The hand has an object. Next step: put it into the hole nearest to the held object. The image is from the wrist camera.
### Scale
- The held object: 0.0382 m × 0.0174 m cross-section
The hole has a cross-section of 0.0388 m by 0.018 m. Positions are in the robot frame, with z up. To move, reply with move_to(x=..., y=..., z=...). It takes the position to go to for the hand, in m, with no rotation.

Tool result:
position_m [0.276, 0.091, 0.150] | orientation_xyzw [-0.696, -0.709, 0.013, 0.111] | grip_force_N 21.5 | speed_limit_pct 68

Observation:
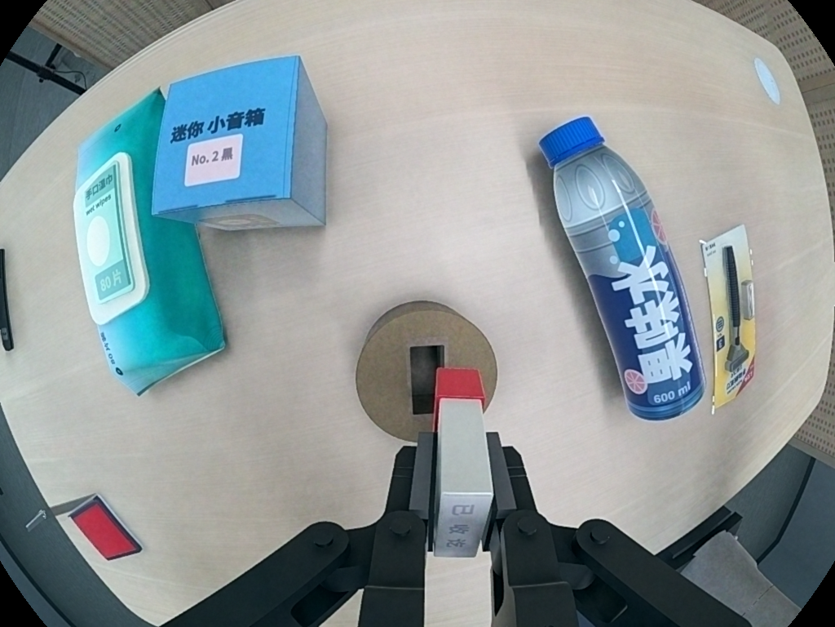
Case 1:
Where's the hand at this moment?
[0.276, 0.091, 0.150]

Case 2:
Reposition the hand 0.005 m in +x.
move_to(x=0.281, y=0.091, z=0.150)
